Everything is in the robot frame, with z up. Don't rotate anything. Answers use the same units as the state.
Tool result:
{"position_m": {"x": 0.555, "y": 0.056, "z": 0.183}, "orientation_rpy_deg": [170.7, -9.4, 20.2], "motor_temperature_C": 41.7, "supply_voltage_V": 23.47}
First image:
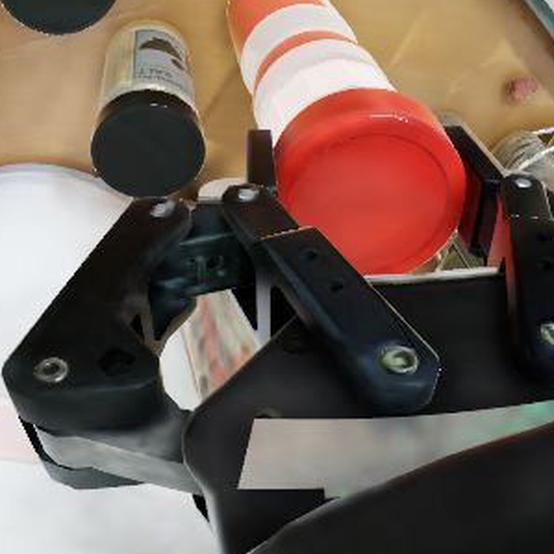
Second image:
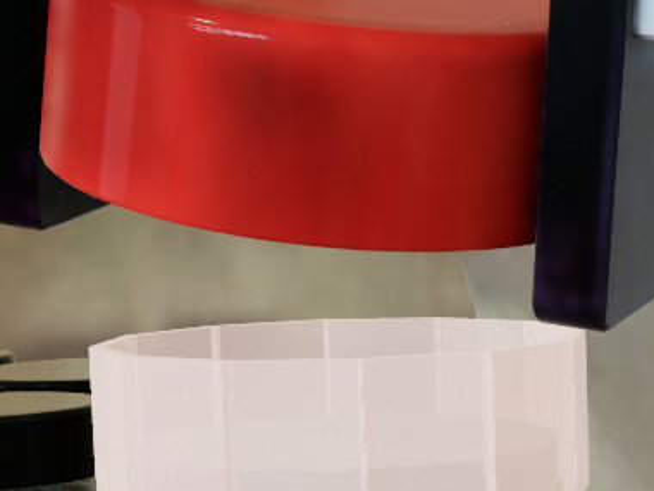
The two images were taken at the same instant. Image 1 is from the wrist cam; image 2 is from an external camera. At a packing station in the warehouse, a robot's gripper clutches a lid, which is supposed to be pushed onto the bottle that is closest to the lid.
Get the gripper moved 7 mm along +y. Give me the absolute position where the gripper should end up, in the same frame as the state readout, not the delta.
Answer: {"x": 0.555, "y": 0.063, "z": 0.183}
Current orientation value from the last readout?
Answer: [170.7, -9.4, 20.2]
